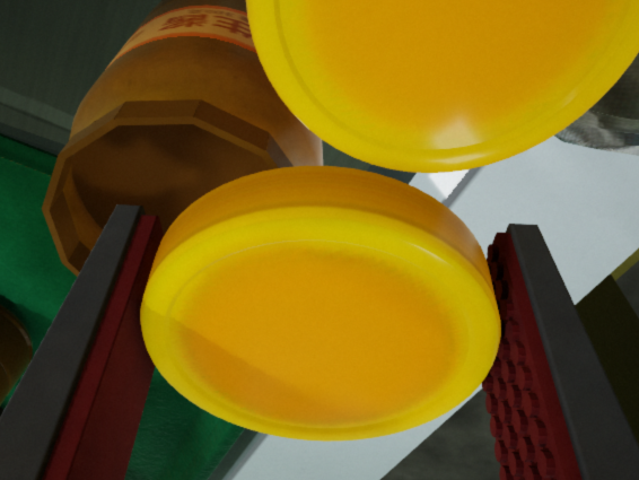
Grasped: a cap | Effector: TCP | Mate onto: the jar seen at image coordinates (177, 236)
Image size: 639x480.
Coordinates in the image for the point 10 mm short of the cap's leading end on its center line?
[316, 348]

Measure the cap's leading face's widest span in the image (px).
337

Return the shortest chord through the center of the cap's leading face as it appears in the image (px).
228

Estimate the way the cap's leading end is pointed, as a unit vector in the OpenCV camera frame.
[0.07, -0.63, 0.77]

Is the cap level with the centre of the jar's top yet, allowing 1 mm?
no

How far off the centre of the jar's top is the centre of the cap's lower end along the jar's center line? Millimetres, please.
13.2 mm

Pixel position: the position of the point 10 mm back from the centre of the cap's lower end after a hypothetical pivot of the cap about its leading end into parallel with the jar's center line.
[317, 346]

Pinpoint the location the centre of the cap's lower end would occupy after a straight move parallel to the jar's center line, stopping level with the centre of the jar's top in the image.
[318, 254]

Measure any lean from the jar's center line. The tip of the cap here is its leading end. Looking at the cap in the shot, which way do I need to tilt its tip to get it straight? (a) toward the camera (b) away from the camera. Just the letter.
b

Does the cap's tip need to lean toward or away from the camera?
It needs to lean away from the camera.

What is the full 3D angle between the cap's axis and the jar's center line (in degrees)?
4
